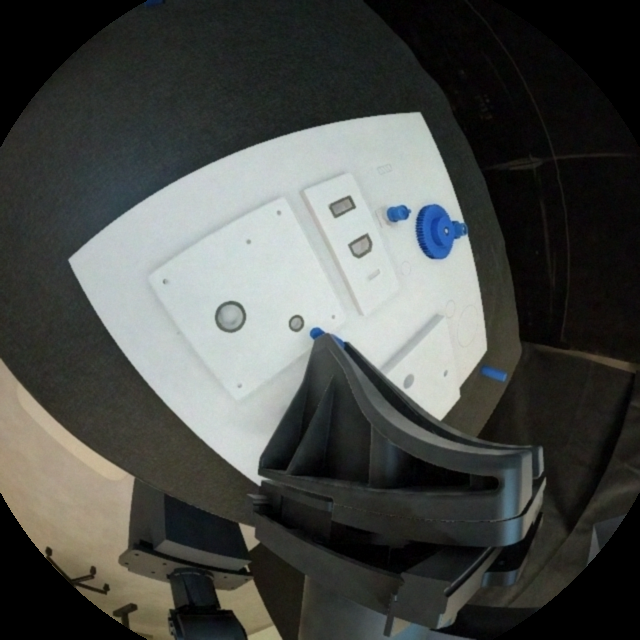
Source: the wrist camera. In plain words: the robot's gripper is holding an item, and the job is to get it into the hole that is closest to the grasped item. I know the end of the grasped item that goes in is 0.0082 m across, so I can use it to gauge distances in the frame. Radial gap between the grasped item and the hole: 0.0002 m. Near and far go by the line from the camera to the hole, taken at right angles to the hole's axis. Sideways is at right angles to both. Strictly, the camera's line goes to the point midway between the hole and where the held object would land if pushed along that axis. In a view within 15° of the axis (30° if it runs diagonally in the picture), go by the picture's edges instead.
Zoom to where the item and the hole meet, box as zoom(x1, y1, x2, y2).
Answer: zoom(260, 290, 360, 390)
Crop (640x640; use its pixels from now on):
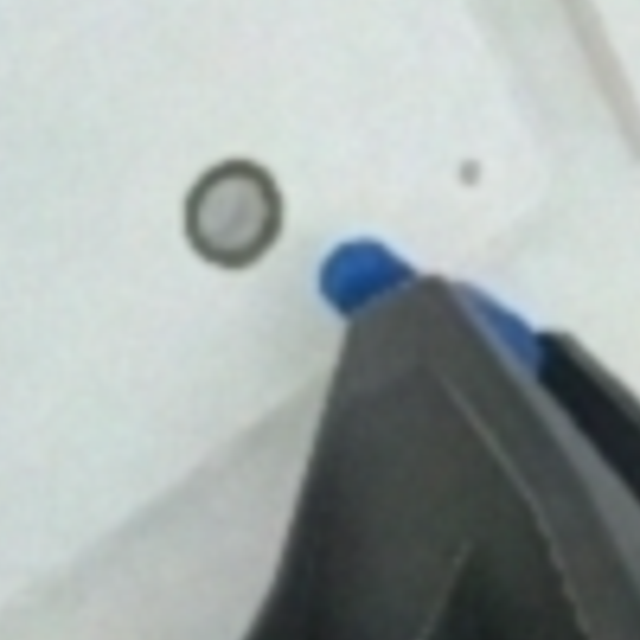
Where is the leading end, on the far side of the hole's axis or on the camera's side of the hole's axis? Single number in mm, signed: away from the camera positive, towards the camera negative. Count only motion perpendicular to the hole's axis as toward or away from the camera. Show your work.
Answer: Leading end at [355, 274], hole at [234, 214]
Gap along the axis ≈ 26.5 mm
Pushed straight in, it lands at [255, 223]
Its miss has a component of 22.9 px away from the camera
Scale that way ≈ 7.76 px/mm
Offset = 22.9 / 7.76 = 3.0 mm
Answer: 3.0
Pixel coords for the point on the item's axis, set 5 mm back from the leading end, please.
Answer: [374, 290]
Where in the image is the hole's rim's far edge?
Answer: [264, 230]
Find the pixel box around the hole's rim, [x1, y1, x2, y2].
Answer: [198, 177, 269, 251]
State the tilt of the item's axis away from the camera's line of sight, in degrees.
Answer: 30
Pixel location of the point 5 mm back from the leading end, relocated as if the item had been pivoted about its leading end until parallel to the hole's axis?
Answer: [377, 285]
